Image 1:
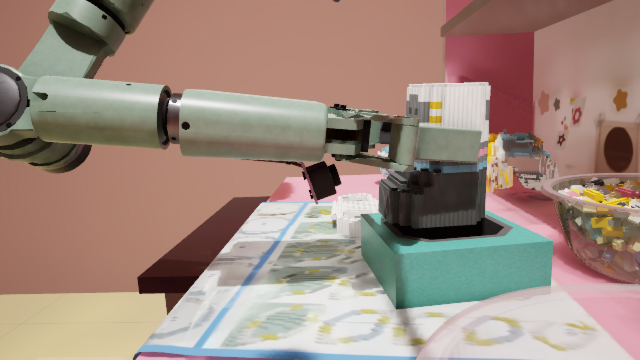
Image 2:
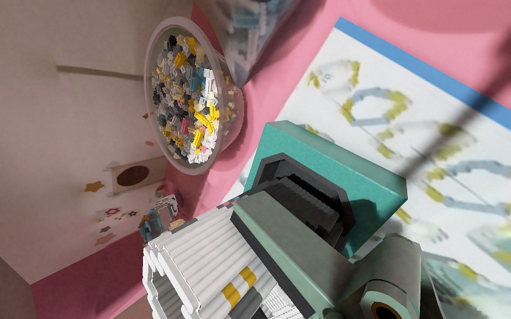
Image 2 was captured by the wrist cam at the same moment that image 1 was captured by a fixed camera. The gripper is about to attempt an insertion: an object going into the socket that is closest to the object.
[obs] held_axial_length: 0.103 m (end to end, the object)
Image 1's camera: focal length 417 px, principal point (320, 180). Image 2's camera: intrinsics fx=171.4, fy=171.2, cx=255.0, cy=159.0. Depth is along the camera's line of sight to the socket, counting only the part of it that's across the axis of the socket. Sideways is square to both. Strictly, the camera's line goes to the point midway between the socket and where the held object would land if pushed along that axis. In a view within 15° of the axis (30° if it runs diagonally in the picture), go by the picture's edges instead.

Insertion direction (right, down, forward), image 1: [0.04, 0.98, 0.17]
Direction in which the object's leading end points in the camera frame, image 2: [0.62, -0.18, 0.77]
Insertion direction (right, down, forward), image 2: [0.62, -0.23, 0.75]
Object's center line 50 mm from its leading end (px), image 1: (431, 153)
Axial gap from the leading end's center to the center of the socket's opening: 0.74 cm
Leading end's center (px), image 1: (429, 213)
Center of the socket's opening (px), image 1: (445, 224)
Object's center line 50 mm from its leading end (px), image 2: (259, 256)
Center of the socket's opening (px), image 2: (293, 203)
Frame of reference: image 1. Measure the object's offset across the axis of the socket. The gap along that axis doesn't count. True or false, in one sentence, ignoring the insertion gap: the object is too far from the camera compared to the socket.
True, it is too far from the camera.
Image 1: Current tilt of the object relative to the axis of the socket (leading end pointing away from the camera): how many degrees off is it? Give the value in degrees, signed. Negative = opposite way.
3
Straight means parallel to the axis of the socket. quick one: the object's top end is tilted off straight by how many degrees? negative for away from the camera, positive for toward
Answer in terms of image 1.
+3°
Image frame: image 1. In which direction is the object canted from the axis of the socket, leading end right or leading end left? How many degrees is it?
Left, 2°
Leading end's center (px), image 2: (293, 221)
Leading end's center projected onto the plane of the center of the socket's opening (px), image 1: (429, 222)
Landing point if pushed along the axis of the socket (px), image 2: (297, 216)
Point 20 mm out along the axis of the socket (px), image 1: (445, 200)
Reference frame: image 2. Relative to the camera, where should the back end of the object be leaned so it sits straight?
Away from the camera
